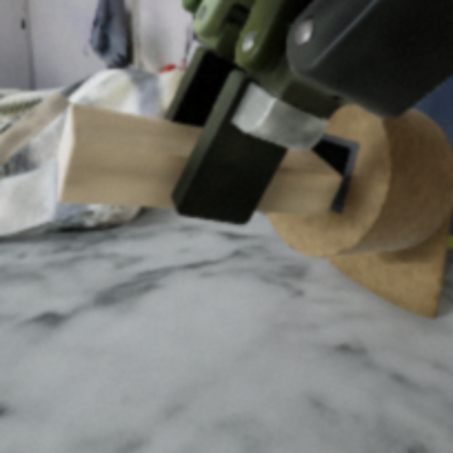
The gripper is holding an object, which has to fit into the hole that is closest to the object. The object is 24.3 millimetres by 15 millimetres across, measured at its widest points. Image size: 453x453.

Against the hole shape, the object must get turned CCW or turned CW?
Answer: CCW

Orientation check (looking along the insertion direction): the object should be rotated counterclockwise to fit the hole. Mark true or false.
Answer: True

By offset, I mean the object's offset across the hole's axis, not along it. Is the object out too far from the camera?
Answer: No

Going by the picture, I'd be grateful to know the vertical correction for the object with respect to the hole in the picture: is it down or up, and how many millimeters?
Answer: Up, 5 mm

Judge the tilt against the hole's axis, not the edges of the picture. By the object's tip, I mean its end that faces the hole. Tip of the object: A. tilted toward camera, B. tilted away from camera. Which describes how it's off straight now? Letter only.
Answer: A

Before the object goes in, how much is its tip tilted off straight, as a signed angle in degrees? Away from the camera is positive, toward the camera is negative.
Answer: -7°

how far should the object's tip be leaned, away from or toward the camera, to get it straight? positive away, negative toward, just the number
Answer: +7°
